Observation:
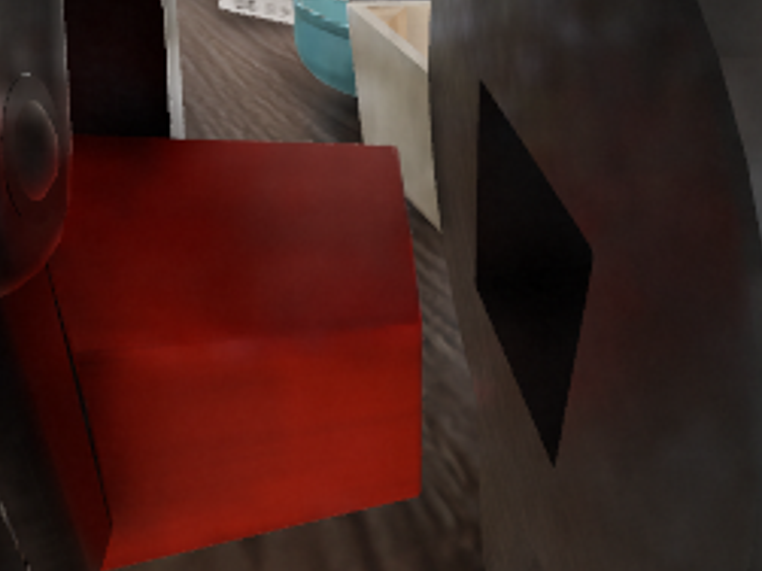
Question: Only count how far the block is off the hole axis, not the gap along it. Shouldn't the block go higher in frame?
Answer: Yes
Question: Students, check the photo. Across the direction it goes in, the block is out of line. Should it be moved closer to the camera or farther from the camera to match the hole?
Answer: Closer
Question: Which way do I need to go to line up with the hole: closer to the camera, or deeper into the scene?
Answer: Closer to the camera.
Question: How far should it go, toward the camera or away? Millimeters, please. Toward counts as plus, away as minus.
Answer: +3 mm
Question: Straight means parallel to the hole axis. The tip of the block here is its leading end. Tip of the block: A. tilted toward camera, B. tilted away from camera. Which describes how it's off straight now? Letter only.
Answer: A
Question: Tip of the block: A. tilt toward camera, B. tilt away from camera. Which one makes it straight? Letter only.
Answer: B
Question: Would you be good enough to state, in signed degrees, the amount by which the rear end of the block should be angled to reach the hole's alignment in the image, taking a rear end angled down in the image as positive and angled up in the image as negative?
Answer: +6°
